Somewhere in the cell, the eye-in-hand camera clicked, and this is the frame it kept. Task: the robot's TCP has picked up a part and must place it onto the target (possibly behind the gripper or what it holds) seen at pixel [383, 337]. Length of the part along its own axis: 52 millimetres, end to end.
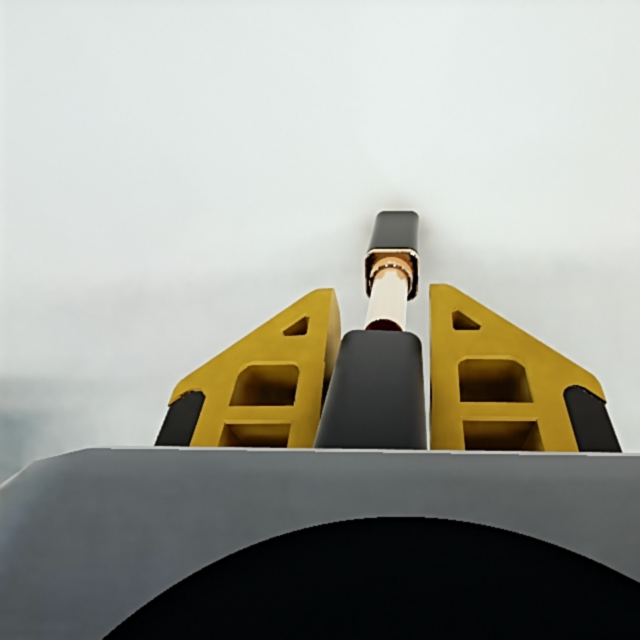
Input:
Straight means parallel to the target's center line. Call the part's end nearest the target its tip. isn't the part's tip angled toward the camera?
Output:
no
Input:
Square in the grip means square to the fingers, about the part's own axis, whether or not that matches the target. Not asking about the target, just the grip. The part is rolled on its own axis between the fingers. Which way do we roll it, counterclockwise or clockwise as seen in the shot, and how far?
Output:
Counterclockwise, 3°
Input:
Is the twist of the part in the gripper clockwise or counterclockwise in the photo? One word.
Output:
clockwise
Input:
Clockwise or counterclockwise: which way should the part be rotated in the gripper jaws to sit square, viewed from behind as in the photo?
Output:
Counterclockwise
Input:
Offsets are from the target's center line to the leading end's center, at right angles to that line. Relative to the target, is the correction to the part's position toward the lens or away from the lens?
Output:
Away from the lens
